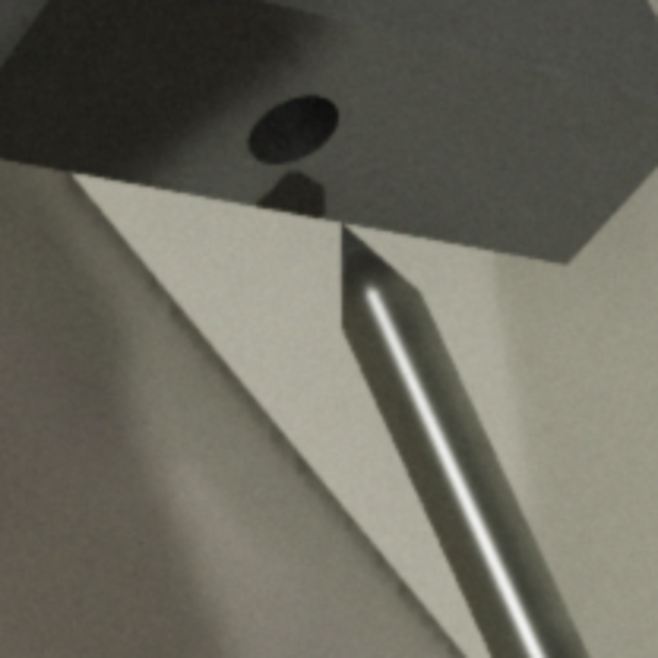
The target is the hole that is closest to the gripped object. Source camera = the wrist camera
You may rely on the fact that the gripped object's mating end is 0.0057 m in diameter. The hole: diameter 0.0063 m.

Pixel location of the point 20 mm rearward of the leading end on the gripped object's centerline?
[461, 487]
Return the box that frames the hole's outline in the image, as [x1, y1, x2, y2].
[248, 95, 338, 164]
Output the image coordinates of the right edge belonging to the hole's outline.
[337, 108]
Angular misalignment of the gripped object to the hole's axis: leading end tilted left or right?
Right
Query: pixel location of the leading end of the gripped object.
[340, 221]
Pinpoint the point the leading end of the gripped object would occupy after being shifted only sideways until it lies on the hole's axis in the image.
[338, 220]
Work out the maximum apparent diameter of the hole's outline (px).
97
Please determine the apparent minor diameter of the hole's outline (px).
59
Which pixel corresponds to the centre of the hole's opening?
[293, 130]
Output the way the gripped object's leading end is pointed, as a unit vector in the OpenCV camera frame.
[-0.41, -0.89, 0.22]
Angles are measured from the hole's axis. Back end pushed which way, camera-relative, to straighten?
Toward the camera.
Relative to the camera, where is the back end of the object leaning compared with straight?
Away from the camera
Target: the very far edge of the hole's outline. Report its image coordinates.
[306, 156]
